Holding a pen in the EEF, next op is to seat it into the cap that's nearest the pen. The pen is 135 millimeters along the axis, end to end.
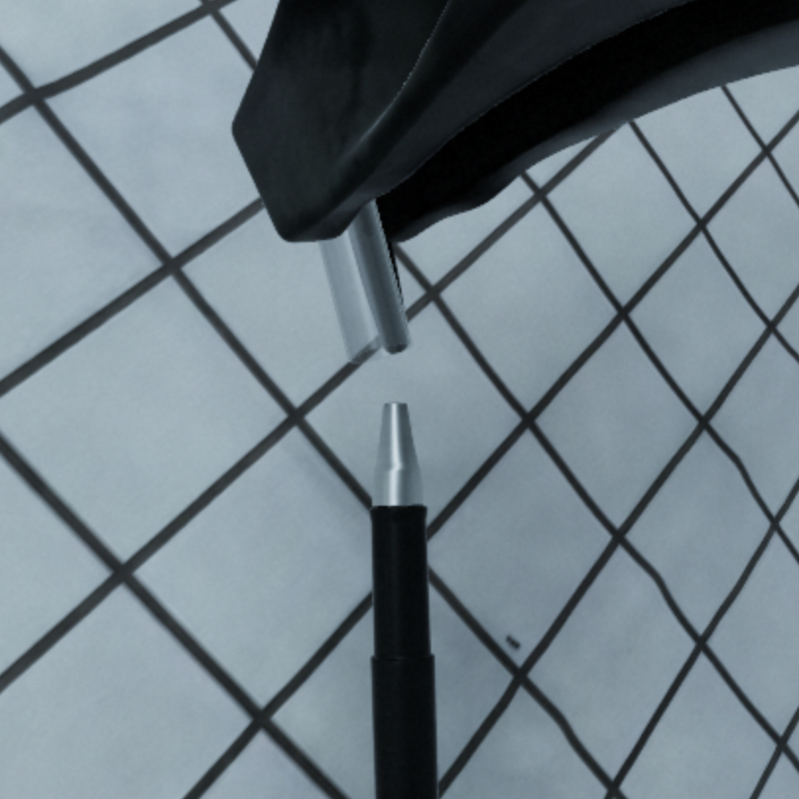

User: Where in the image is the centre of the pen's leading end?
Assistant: (395, 403)

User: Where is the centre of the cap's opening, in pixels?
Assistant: (380, 353)

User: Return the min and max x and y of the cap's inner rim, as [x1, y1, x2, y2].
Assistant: [350, 344, 410, 362]

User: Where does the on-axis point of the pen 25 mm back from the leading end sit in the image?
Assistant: (400, 573)

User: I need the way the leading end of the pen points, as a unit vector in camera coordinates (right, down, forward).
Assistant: [-0.03, -1.00, 0.09]

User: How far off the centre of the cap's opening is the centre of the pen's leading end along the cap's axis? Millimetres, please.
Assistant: 7.3 mm

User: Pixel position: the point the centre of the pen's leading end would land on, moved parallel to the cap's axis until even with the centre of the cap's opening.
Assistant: (382, 355)

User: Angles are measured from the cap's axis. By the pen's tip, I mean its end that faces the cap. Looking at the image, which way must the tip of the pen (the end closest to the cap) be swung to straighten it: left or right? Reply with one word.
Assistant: left

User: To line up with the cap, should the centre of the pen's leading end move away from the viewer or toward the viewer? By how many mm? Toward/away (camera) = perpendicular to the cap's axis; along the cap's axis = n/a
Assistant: 2.4 mm toward

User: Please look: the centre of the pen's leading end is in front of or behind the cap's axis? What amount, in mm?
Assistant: 2.4 mm behind
